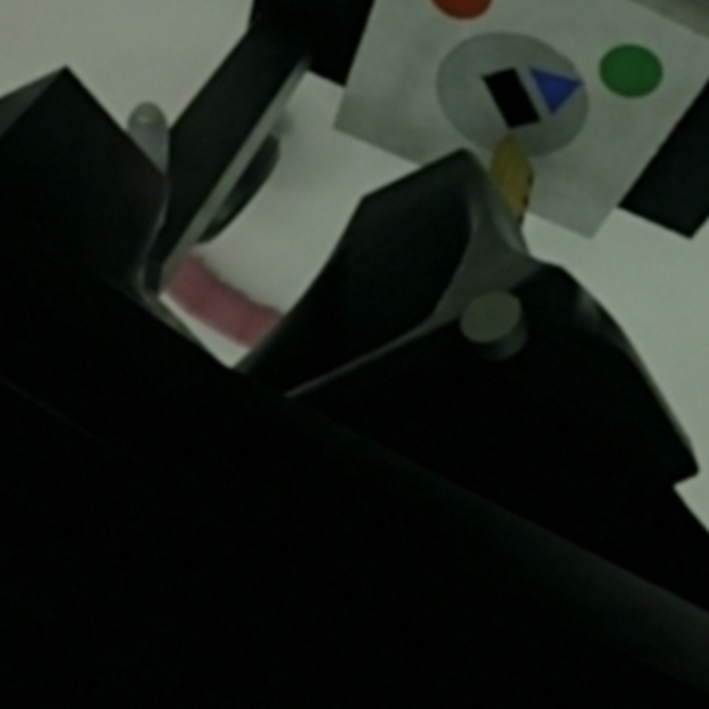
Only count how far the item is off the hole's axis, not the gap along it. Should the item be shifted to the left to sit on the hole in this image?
Yes
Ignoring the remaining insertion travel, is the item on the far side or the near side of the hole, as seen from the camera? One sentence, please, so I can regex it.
It is on the far side.
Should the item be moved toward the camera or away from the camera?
toward the camera
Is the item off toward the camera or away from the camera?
away from the camera
